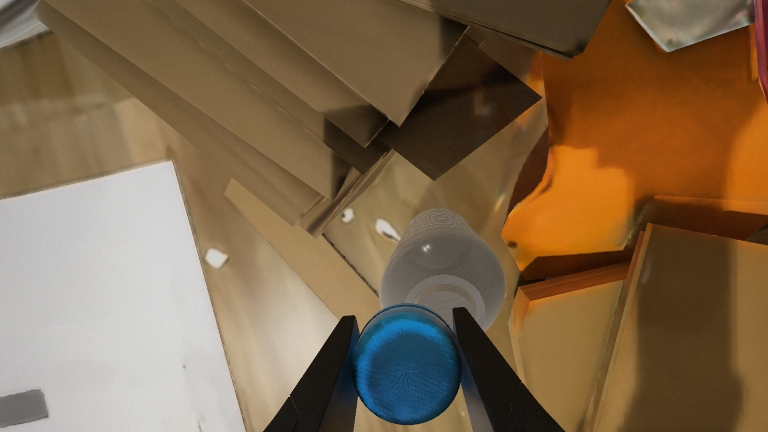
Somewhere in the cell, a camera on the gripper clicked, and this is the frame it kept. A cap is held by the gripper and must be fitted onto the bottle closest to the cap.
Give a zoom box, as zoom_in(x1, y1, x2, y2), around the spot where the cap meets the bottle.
zoom_in(320, 190, 550, 420)
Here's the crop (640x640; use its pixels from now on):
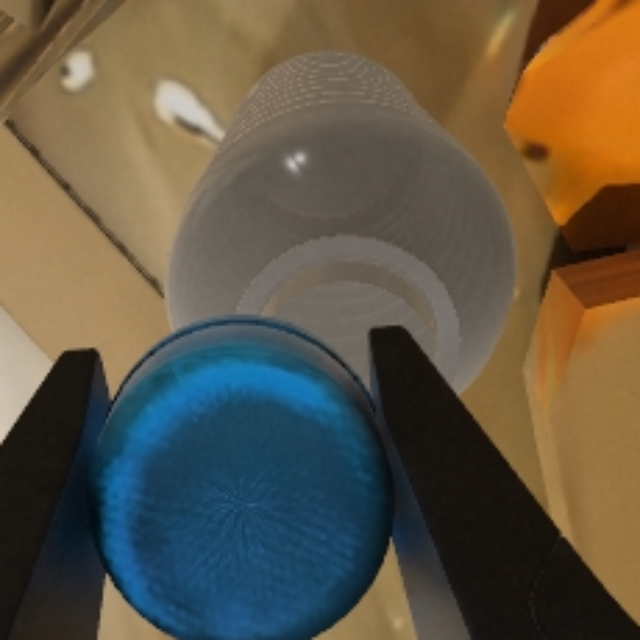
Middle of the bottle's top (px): (346, 371)
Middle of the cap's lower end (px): (243, 456)
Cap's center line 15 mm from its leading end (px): (241, 500)
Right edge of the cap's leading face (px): (386, 448)
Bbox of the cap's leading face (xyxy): [102, 314, 386, 598]
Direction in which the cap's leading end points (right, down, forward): [0.07, 0.03, 1.00]
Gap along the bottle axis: 33 mm
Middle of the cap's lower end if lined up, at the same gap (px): (366, 482)
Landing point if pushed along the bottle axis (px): (246, 351)
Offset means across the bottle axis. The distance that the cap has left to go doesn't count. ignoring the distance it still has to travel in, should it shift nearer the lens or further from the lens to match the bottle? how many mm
further from the lens, 4 mm
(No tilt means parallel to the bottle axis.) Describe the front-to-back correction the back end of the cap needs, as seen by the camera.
Leaning away from the camera
